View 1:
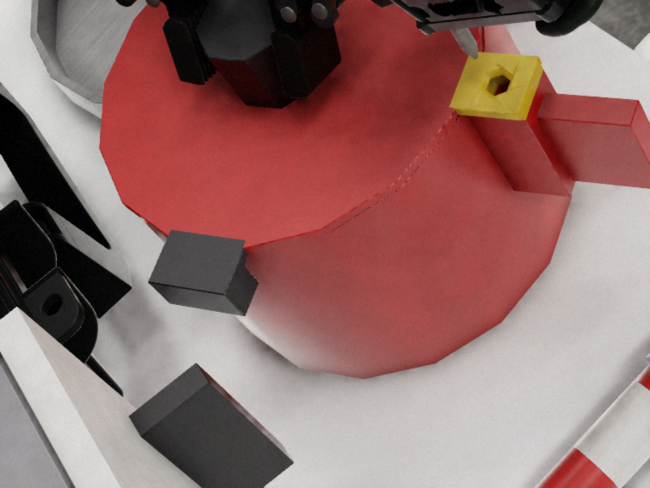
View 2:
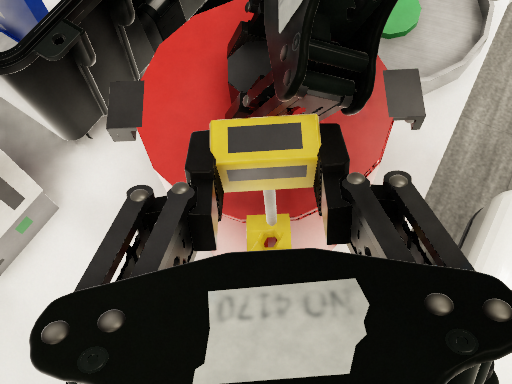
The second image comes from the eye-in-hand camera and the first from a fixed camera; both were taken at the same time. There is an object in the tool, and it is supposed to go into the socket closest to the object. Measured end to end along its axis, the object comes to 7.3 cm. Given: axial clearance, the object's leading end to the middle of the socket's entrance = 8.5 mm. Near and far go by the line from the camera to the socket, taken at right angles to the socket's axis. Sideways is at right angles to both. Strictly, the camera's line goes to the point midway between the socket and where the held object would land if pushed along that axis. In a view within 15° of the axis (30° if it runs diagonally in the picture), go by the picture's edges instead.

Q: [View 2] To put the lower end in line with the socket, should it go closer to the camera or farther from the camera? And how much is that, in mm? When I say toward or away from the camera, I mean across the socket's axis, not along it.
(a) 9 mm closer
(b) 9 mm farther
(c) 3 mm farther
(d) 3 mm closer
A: d
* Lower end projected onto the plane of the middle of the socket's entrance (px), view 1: x=487, y=76
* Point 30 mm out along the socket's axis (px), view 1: x=456, y=14
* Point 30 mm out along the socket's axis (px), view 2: x=266, y=214

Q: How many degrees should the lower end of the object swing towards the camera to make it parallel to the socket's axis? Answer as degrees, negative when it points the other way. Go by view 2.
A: 0.1
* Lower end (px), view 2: x=272, y=224

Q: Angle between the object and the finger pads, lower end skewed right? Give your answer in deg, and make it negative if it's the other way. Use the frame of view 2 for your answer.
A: 0.4
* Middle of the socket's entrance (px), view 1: x=496, y=82

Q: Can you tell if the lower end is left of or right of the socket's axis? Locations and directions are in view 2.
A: Right

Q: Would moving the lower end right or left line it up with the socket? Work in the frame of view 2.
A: Left
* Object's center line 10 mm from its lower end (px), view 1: x=462, y=35
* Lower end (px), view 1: x=476, y=57
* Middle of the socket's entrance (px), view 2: x=268, y=239
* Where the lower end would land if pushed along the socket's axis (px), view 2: x=272, y=231

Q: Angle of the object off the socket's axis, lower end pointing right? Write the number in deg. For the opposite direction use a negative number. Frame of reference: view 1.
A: 0.2

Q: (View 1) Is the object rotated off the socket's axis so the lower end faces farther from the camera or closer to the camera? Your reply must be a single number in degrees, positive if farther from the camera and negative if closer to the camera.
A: 0.4

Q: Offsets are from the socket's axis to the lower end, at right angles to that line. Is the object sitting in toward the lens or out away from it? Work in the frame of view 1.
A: out
